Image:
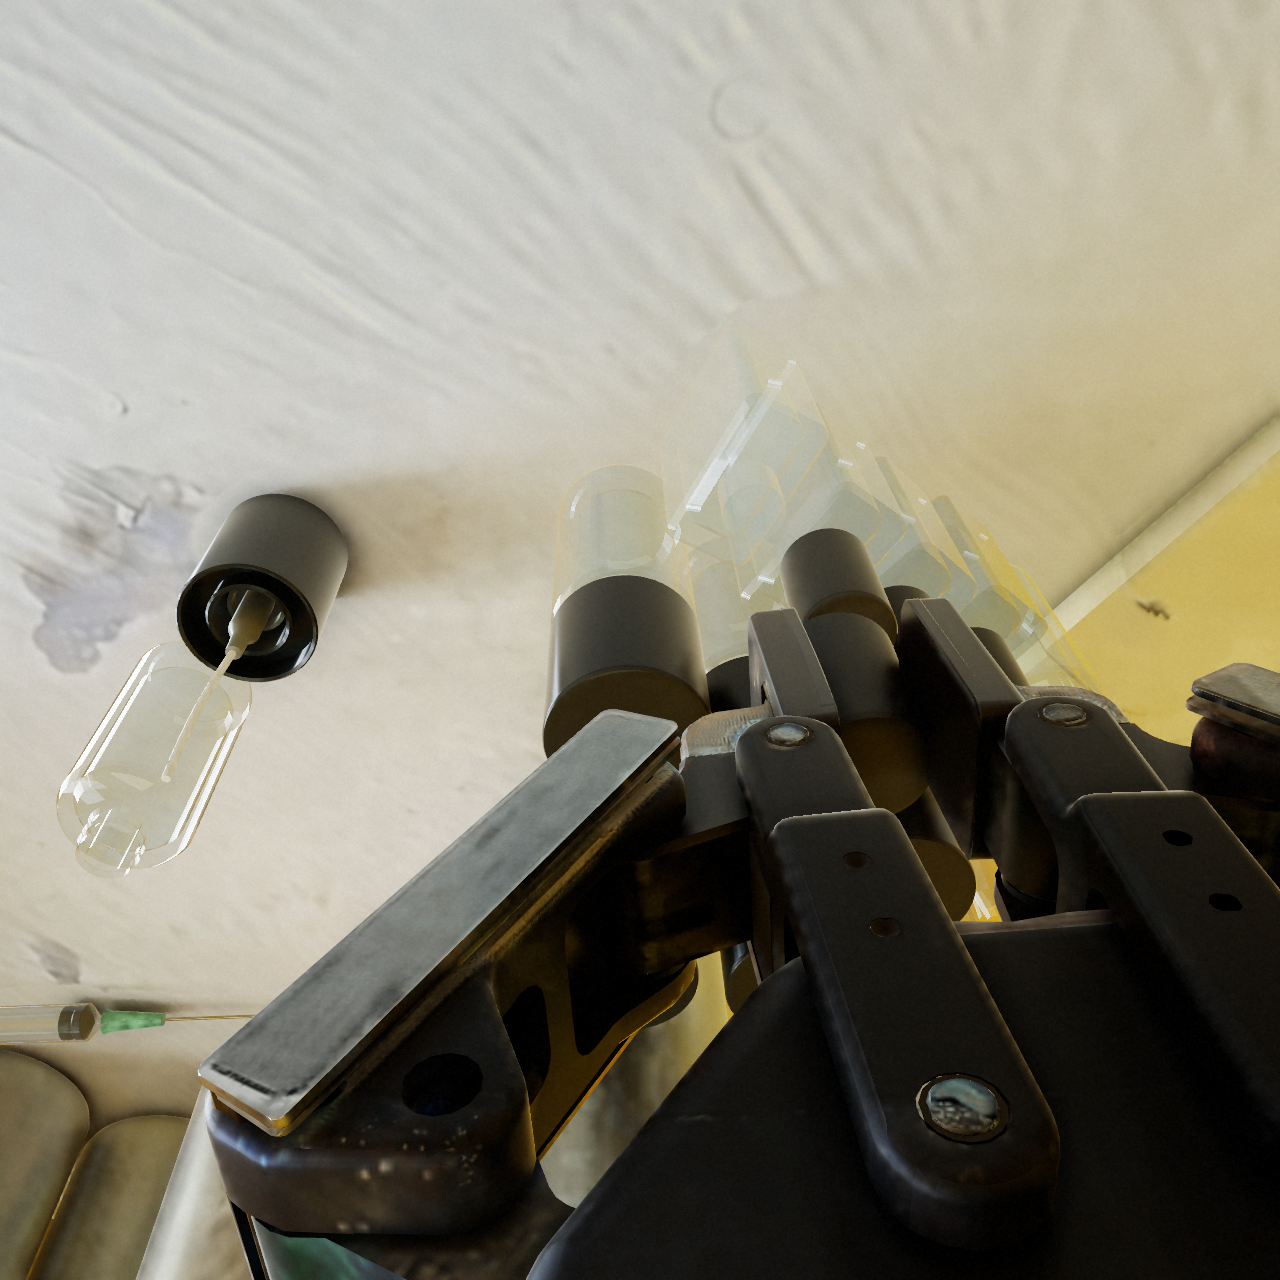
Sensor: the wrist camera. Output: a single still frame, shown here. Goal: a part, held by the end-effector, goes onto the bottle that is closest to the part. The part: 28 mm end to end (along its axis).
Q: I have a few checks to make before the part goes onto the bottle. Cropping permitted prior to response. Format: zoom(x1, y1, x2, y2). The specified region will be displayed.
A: zoom(540, 390, 940, 790)
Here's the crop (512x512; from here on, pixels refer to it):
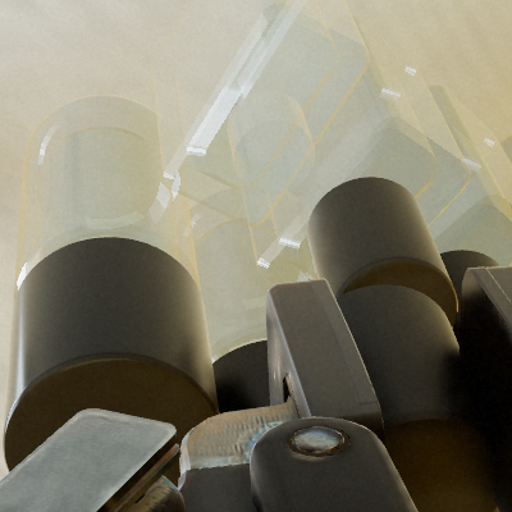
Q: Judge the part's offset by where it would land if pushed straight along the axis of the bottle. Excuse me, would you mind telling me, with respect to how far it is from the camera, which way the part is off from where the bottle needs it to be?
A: Too far from the camera
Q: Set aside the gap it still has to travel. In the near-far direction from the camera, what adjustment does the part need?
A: Move it nearer the camera.
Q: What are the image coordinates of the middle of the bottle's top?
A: (274, 157)
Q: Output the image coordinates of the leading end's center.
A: (376, 350)
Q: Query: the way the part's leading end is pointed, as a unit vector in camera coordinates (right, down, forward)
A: [-0.04, -0.54, 0.84]
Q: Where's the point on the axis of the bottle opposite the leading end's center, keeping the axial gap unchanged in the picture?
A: (319, 331)
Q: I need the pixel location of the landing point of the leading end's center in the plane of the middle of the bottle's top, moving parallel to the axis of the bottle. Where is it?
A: (320, 174)
